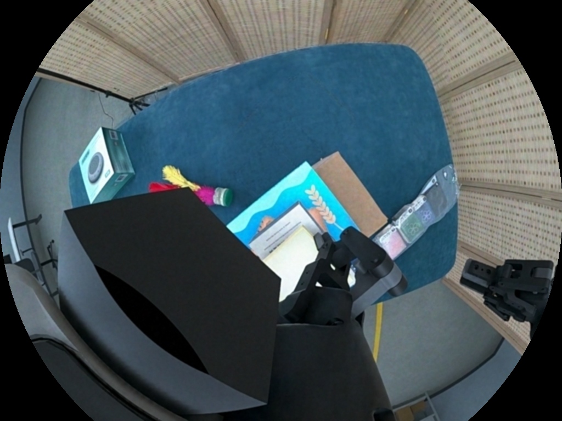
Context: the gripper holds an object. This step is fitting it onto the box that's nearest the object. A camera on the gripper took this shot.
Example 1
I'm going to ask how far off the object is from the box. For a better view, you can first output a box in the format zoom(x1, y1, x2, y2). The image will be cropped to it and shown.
zoom(180, 170, 420, 410)
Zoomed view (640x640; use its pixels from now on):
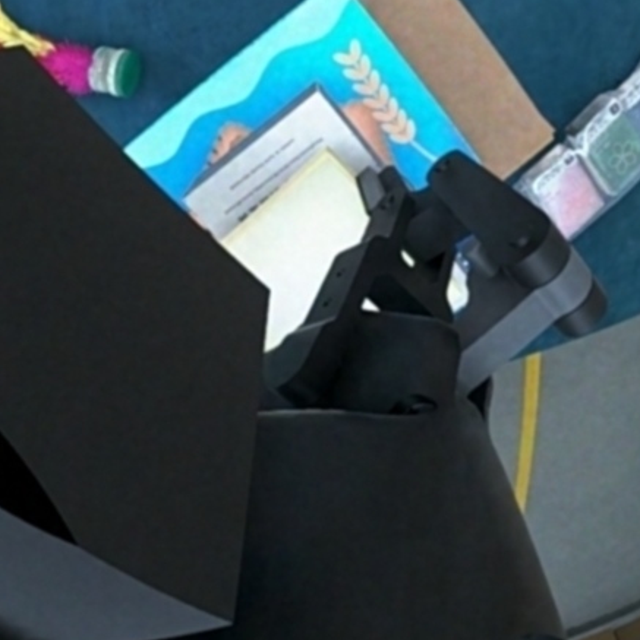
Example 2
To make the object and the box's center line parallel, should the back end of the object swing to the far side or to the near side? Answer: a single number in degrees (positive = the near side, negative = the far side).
0
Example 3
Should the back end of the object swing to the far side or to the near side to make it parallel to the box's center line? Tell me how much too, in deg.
0 degrees
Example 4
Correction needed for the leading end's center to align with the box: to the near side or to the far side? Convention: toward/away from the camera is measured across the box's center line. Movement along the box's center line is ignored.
Near side
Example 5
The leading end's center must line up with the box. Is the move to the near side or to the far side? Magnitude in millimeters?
Near side, 6 mm
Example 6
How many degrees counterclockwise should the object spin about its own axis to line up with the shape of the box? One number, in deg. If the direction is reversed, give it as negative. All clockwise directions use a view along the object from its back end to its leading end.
-5
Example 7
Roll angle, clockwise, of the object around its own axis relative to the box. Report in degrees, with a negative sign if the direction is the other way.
-5
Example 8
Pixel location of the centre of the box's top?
(338, 253)
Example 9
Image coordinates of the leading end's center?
(325, 271)
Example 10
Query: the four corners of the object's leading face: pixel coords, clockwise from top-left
(194, 263), (326, 143), (452, 272), (322, 372)
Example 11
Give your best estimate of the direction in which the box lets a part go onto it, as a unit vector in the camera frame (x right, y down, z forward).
[0.07, -0.17, 0.98]
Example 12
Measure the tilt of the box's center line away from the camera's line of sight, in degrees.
26 degrees
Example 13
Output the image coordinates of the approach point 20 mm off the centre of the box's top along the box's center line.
(342, 277)
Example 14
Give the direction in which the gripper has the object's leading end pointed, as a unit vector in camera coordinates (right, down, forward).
[0.05, -0.18, 0.98]
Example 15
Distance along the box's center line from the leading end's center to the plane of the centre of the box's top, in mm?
2 mm
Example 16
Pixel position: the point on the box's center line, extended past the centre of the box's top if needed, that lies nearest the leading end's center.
(339, 255)
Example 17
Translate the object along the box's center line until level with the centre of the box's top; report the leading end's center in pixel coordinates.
(325, 268)
